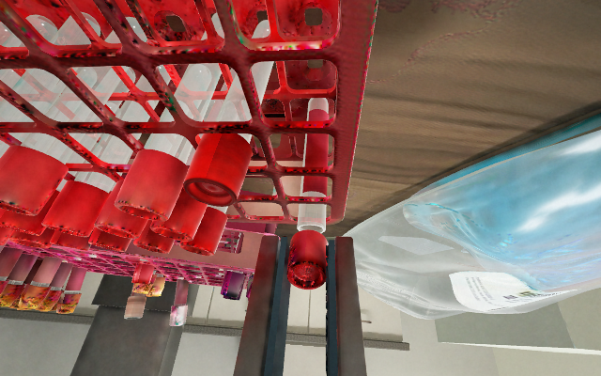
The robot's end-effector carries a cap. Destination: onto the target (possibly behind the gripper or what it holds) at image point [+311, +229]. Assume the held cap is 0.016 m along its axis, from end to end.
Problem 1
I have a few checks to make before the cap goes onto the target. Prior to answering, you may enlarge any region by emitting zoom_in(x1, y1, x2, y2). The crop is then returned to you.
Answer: zoom_in(260, 200, 360, 300)
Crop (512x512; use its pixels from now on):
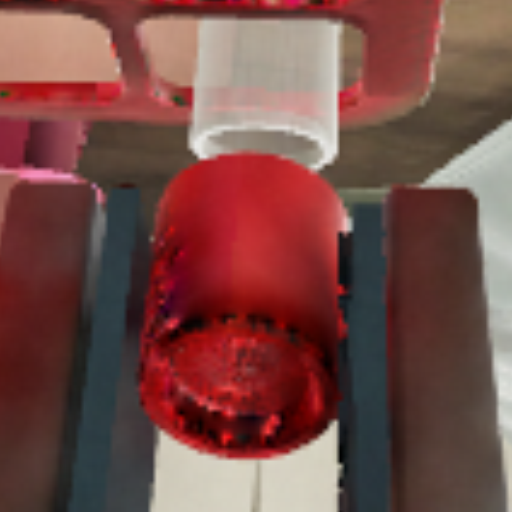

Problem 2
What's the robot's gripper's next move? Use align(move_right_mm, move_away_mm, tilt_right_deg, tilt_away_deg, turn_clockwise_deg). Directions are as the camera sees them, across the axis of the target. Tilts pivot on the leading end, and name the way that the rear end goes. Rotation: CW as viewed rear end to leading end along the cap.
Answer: align(0.5, -2.2, 1, 28, 0)

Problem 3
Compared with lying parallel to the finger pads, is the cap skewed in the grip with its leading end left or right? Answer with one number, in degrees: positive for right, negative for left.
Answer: 0

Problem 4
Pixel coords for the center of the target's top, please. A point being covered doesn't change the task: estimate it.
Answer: (262, 151)

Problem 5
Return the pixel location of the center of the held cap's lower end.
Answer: (252, 221)

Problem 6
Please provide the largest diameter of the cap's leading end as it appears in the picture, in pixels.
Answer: 190 px

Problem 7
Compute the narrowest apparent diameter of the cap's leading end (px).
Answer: 139 px

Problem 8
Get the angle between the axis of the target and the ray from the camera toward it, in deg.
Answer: 69 degrees

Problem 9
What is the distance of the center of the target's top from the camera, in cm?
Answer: 10.4 cm

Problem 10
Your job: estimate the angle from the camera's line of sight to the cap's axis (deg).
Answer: 44 degrees

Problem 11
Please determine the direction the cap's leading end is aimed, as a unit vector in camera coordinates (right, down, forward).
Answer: [0.08, -0.53, 0.85]

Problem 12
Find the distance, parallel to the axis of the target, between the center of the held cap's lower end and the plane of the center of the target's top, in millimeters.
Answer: 4.9 mm

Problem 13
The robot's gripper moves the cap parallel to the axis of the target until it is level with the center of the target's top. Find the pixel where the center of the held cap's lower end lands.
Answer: (255, 161)

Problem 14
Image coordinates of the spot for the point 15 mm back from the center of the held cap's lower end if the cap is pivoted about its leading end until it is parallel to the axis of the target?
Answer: (240, 428)

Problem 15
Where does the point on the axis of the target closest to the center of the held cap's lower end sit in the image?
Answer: (259, 212)
